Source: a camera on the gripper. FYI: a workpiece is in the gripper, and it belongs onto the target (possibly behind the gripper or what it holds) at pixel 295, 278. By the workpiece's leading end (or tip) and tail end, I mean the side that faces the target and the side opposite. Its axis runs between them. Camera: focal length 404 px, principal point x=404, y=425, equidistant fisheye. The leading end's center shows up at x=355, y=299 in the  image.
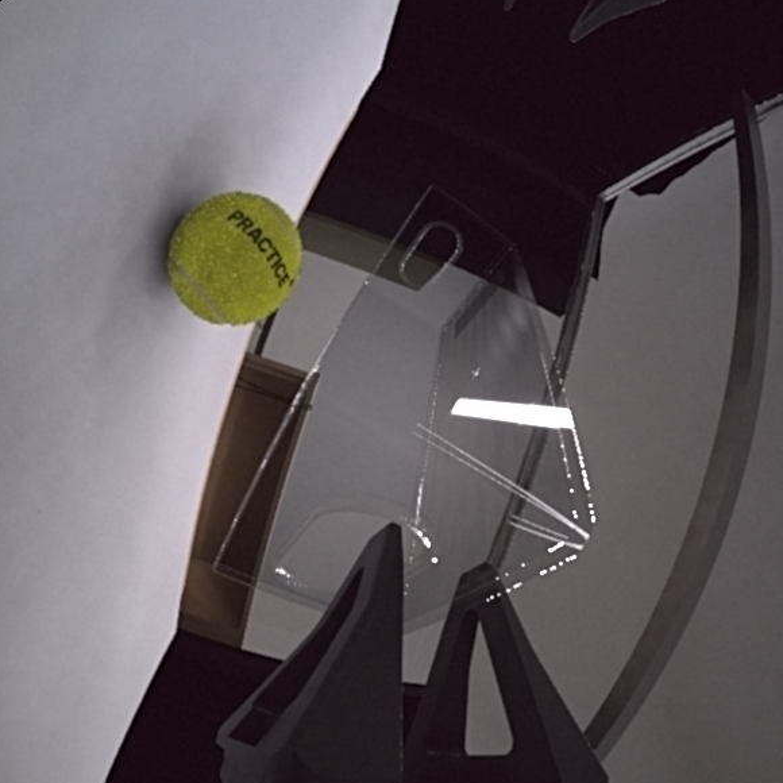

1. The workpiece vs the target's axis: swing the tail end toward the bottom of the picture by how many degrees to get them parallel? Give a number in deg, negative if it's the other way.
-10.6
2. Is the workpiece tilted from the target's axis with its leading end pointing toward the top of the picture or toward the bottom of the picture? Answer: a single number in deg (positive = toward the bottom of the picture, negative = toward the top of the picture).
-10.6
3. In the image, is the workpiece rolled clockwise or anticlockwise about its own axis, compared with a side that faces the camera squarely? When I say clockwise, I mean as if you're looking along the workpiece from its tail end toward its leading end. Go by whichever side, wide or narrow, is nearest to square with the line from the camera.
anticlockwise
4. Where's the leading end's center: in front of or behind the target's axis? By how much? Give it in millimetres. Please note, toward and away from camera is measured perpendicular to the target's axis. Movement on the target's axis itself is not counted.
Hard to tell from this view: somewhere between 12 mm in front and 6 mm behind. I'd look again from closer, or from another side.
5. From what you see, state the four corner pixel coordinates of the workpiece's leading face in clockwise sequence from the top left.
x=432, y=182, x=209, y=576, x=301, y=386, x=365, y=283
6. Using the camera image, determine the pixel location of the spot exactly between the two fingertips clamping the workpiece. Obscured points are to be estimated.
x=433, y=551
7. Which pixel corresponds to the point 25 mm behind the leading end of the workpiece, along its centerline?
x=399, y=325
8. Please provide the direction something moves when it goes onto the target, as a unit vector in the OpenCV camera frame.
[-0.92, -0.31, -0.22]
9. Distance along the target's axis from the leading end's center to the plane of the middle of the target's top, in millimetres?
31 mm
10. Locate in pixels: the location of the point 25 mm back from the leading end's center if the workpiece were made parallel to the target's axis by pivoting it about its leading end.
x=403, y=317
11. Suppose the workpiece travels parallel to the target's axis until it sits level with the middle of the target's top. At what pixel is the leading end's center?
x=294, y=278
